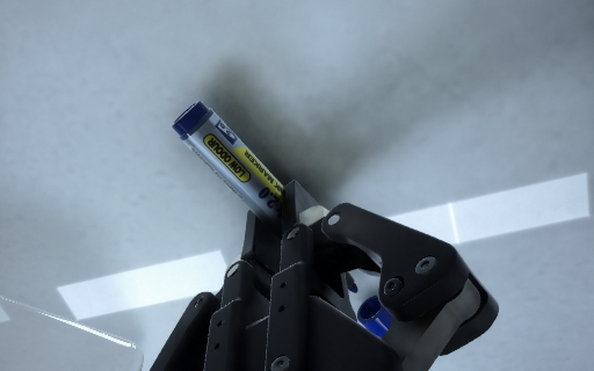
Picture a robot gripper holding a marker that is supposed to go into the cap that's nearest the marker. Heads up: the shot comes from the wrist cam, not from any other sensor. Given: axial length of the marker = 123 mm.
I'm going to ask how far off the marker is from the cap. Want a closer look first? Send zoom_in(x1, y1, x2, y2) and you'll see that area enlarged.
zoom_in(300, 240, 420, 360)
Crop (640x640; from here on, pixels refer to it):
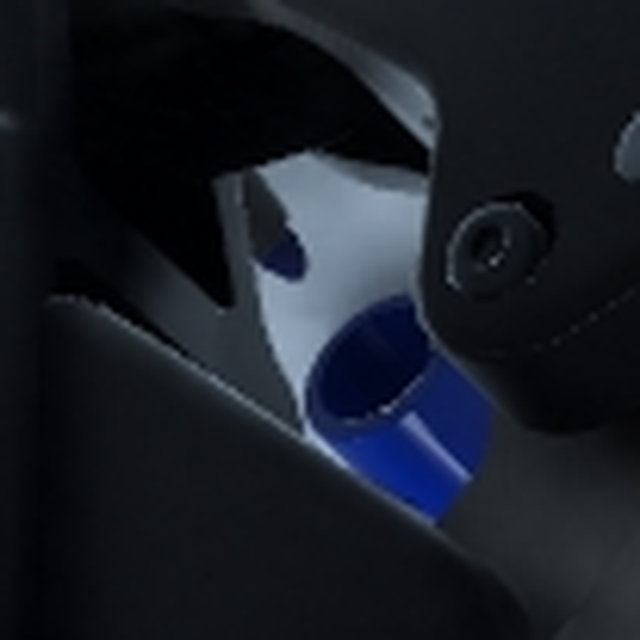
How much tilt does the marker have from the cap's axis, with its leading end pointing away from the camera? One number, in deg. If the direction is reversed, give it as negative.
4
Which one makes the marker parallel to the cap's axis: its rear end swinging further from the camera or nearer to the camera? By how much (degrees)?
further, 4°
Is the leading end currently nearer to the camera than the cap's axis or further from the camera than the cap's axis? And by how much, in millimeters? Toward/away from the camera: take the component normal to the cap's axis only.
further, 2.4 mm
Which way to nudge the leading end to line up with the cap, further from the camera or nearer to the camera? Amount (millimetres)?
nearer, 2.4 mm
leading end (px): (302, 276)
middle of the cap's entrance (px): (376, 362)
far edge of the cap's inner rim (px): (349, 332)
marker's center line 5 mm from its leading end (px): (272, 244)
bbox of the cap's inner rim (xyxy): [318, 307, 435, 420]
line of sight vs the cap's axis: 56°
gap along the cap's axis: 11.0 mm
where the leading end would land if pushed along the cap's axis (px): (369, 349)
